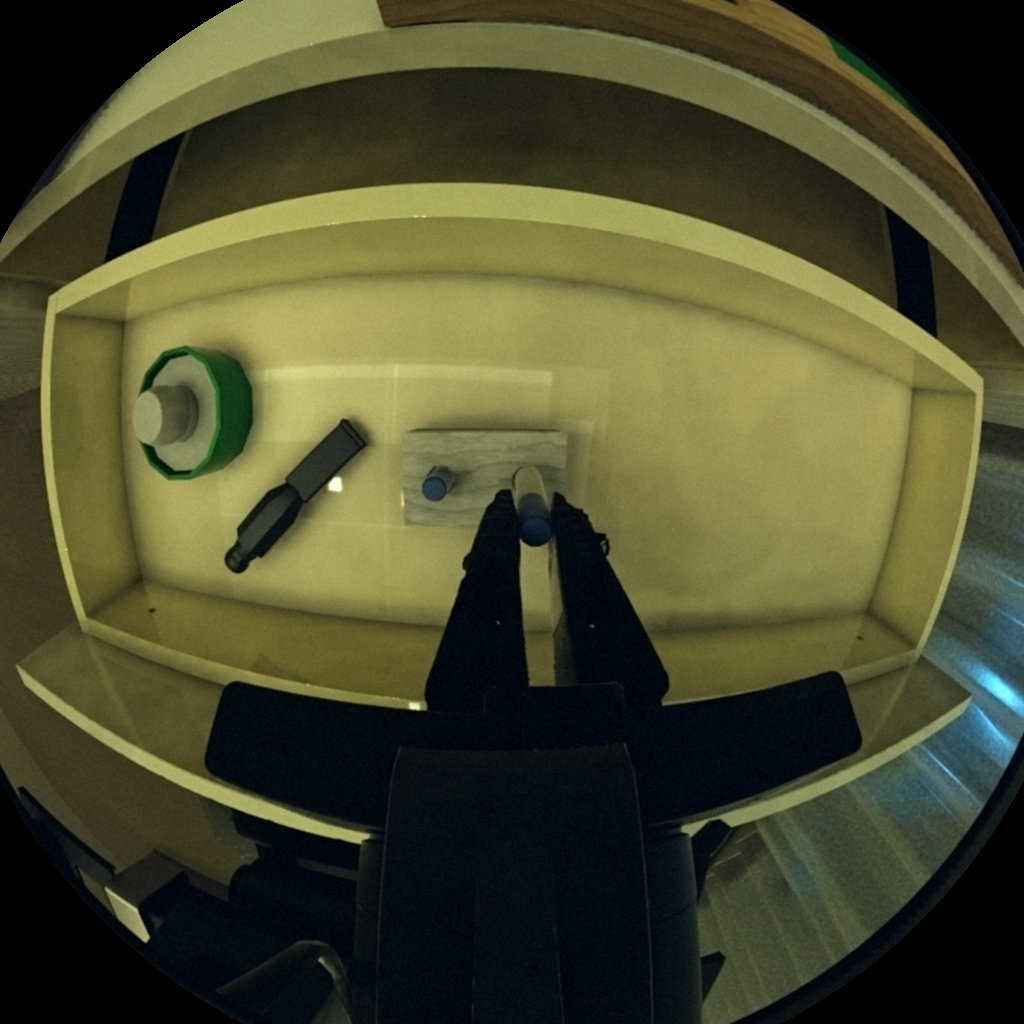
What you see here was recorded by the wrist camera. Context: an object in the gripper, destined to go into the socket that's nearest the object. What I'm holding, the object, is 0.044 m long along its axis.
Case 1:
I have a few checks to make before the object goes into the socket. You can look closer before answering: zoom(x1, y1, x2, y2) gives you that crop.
zoom(470, 410, 570, 510)
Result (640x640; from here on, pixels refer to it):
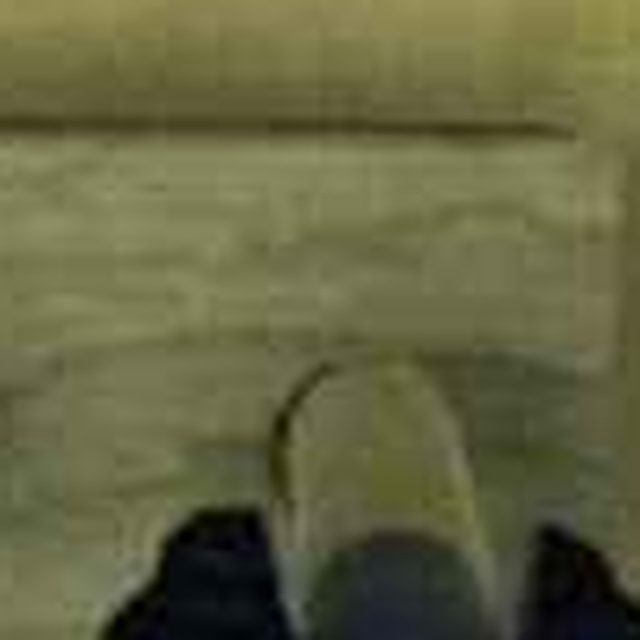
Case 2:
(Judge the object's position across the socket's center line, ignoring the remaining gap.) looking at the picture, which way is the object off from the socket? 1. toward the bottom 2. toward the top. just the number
2
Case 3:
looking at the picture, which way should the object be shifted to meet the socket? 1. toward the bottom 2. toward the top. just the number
1
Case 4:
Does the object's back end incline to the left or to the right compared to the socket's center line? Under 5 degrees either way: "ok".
ok
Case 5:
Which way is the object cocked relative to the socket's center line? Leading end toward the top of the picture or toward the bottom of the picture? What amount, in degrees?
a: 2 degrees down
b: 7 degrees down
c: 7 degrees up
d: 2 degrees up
c
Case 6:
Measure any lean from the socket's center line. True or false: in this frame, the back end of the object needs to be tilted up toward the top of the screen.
True
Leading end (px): (371, 437)
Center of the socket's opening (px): (359, 453)
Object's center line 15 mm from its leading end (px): (385, 531)
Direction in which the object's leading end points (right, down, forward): [-0.01, -0.38, 0.92]
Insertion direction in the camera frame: [-0.03, -0.26, 0.96]
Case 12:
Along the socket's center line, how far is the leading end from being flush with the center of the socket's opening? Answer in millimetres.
Unclear when looking along the axis: roughly 8 to 24 mm. A side view would settle it.
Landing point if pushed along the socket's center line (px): (358, 405)
